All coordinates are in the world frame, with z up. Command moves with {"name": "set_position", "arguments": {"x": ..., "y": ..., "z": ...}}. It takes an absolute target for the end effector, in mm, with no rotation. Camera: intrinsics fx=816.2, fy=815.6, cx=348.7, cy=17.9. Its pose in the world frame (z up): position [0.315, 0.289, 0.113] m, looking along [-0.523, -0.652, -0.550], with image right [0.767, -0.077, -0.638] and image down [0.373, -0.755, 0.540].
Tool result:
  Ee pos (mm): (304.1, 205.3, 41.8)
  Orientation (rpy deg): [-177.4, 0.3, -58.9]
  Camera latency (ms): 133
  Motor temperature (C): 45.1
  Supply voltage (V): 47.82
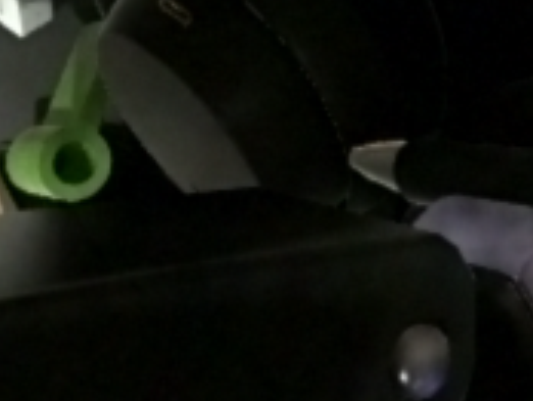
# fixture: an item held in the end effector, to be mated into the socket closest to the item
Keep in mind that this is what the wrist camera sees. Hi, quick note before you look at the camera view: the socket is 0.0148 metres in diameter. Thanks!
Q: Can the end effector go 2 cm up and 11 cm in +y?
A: {"name": "set_position", "arguments": {"x": 304.1, "y": 315.3, "z": 61.8}}
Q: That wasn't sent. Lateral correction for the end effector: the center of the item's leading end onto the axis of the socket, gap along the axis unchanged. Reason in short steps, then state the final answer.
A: Now at (304.1, 205.3, 41.8)
Move by (2.5, -3.8, 4.6)
x: 304.1 + 2.5 = 306.6
y: 205.3 - 3.8 = 201.5
z: 41.8 + 4.6 = 46.4
Answer: {"name": "set_position", "arguments": {"x": 306.6, "y": 201.5, "z": 46.4}}
